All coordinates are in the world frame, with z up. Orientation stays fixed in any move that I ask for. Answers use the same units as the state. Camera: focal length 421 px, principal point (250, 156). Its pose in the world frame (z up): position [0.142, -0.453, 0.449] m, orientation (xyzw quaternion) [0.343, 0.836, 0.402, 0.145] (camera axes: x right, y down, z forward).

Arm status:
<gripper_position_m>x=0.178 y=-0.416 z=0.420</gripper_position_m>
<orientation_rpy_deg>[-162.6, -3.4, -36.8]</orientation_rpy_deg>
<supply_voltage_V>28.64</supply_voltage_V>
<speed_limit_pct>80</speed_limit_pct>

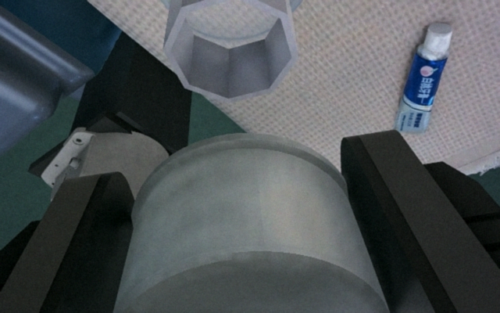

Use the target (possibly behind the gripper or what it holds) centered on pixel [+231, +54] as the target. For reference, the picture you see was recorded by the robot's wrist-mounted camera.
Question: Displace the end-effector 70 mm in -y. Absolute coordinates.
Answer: x=0.178 y=-0.486 z=0.420
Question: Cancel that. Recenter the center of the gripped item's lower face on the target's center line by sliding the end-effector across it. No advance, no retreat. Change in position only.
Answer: x=-0.002 y=-0.005 z=0.000
